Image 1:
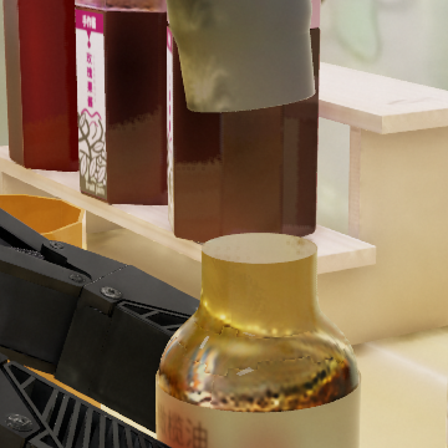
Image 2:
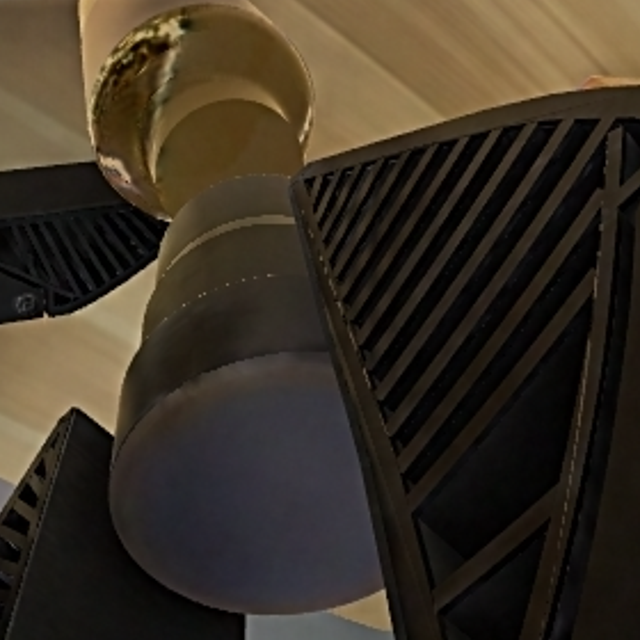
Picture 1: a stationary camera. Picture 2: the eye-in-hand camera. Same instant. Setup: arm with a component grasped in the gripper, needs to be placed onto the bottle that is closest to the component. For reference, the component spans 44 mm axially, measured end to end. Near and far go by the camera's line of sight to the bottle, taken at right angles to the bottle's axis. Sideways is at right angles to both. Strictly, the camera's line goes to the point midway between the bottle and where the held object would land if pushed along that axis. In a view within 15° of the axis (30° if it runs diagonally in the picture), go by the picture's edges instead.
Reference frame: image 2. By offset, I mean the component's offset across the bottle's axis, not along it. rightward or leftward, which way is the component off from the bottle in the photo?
leftward
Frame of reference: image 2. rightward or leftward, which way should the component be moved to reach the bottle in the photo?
rightward
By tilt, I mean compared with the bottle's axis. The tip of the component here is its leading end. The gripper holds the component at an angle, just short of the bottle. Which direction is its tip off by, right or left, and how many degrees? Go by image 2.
Right, 7 degrees
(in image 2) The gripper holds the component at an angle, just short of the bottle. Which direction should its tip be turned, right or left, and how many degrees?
Left, 7 degrees
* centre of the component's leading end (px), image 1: [251, 101]
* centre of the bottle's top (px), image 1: [259, 247]
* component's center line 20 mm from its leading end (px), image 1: [239, 4]
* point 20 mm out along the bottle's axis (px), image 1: [260, 155]
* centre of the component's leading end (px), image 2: [259, 266]
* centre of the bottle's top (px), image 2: [230, 172]
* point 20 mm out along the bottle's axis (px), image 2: [255, 223]
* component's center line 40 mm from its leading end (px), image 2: [290, 469]
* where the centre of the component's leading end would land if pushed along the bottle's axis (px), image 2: [220, 177]
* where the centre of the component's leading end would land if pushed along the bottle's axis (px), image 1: [250, 247]
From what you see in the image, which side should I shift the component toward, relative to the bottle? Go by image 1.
The right
